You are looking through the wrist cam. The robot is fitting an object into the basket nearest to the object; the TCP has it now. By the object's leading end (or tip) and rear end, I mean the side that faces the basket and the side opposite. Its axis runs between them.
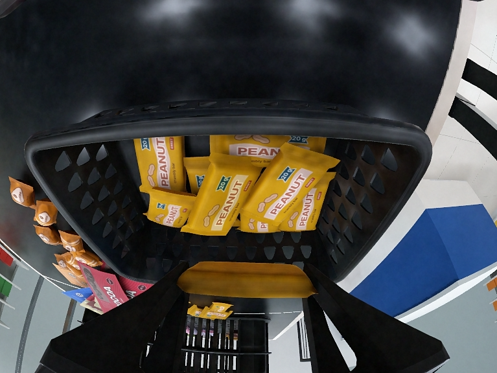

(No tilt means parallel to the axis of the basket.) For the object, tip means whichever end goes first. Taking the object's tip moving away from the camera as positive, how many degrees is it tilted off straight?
-35°
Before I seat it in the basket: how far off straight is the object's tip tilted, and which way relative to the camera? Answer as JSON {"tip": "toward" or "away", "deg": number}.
{"tip": "toward", "deg": 35}
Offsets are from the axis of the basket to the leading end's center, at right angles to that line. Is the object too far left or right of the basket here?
right
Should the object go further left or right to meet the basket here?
left
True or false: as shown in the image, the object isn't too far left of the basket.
True
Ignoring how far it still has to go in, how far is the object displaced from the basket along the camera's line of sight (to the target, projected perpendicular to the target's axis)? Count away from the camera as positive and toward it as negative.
-12.0 mm
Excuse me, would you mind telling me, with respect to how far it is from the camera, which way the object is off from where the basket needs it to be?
Too near the camera
